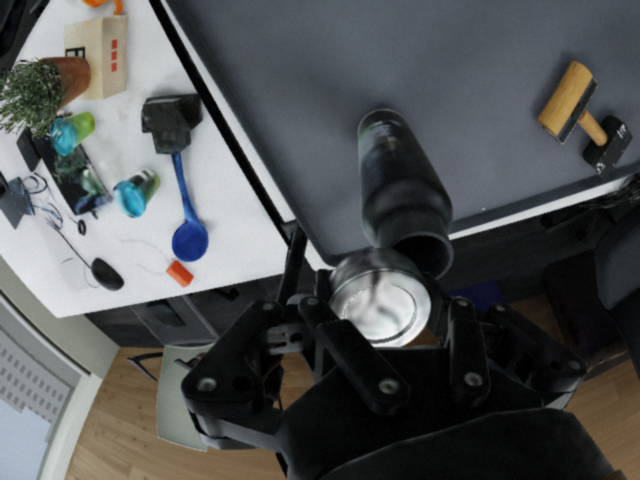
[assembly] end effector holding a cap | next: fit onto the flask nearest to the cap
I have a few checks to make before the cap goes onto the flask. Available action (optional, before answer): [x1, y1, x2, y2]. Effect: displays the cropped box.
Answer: [250, 170, 510, 430]
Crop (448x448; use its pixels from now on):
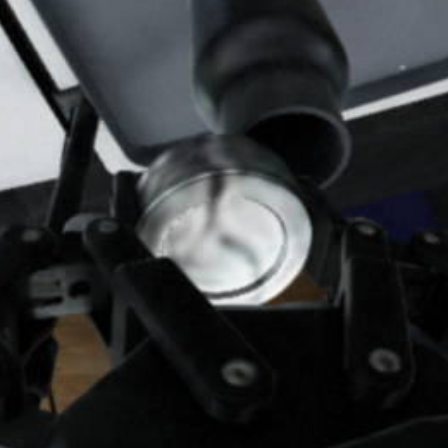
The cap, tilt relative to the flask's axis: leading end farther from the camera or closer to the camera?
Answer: Farther
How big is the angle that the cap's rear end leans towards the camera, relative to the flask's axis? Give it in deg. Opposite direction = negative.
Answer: 15
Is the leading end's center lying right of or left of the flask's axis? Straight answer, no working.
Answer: Left
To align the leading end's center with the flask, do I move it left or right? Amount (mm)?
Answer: Right, 28.3 mm
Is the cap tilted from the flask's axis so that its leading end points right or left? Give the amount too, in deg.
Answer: Left, 8°
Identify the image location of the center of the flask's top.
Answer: [288, 158]
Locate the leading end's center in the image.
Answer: [214, 209]
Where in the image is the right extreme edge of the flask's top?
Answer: [352, 147]
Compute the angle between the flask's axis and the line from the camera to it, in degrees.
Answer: 45°
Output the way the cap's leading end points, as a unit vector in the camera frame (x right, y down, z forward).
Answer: [0.03, -0.39, 0.92]
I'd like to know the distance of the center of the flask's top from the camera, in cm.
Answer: 18.4 cm
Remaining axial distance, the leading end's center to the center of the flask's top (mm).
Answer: 22.6 mm
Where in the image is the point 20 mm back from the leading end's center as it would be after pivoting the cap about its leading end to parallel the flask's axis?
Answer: [216, 258]
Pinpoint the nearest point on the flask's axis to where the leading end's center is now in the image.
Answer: [298, 204]
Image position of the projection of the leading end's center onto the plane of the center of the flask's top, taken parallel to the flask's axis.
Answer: [212, 162]
